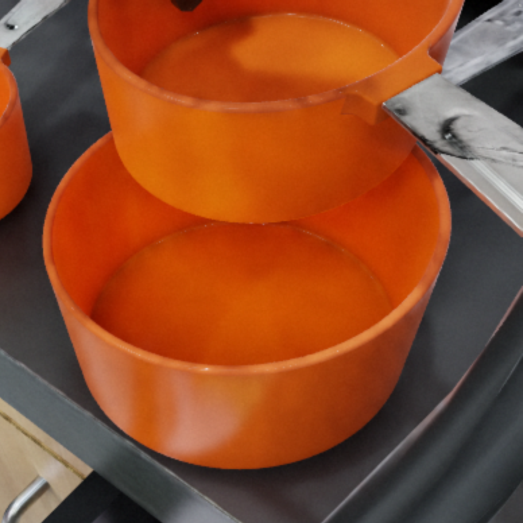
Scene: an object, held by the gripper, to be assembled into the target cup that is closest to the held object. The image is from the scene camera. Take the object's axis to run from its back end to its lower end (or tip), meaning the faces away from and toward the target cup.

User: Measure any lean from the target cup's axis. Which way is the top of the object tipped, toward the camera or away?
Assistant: toward
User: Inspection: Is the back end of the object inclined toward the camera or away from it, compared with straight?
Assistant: The back end is inclined 3° toward the camera.
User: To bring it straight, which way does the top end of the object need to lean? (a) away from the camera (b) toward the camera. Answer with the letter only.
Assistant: a
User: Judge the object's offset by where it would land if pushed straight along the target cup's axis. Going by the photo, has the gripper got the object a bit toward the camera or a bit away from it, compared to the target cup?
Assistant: A bit away from the camera, 27.9 mm.
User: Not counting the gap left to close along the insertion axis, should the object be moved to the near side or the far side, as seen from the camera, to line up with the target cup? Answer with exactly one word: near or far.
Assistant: near
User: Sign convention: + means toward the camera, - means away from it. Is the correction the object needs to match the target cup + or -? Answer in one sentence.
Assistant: The correction is +.
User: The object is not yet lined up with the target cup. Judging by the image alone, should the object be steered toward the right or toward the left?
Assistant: Toward the left
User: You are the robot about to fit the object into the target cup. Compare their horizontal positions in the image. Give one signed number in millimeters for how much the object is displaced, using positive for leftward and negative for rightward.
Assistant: -5.7 mm
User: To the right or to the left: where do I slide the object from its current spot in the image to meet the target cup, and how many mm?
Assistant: To the left, 5.7 mm
